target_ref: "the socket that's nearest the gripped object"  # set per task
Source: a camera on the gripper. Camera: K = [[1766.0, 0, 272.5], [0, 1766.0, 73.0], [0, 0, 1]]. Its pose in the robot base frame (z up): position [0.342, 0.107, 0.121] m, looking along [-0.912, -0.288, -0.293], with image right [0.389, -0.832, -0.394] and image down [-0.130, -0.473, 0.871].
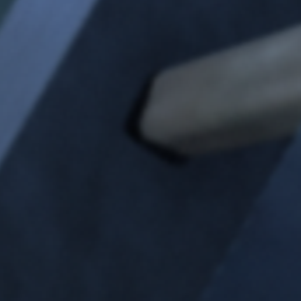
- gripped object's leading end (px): [172, 116]
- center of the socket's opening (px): [169, 118]
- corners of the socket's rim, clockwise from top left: [156, 64], [219, 106], [183, 172], [118, 131]
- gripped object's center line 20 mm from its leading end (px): [257, 93]
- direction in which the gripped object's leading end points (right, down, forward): [-0.41, 0.12, 0.91]
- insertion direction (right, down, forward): [-0.39, 0.13, 0.91]
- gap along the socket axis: 10.4 mm
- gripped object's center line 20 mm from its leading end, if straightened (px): [253, 90]
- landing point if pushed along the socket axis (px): [136, 127]
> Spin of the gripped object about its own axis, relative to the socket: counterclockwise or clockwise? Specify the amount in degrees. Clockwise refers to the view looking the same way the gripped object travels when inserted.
counterclockwise, 12.3 degrees
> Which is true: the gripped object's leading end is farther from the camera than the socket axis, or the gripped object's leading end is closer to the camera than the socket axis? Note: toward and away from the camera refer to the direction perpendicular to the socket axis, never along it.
closer
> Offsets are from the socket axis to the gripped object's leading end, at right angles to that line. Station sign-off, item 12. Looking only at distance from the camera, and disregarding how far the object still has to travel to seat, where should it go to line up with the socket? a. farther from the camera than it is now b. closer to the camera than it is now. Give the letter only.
a
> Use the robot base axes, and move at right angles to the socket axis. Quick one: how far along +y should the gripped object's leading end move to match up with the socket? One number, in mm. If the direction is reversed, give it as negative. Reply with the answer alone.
-2.7
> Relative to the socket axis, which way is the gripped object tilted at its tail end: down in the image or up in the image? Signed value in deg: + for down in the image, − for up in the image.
1.0
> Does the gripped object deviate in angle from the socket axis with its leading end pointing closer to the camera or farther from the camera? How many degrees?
closer, 0.9 degrees
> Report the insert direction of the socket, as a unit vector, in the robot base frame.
[-1.00, 0.00, 0.00]
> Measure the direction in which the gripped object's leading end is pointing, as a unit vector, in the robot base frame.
[-1.00, 0.02, 0.00]
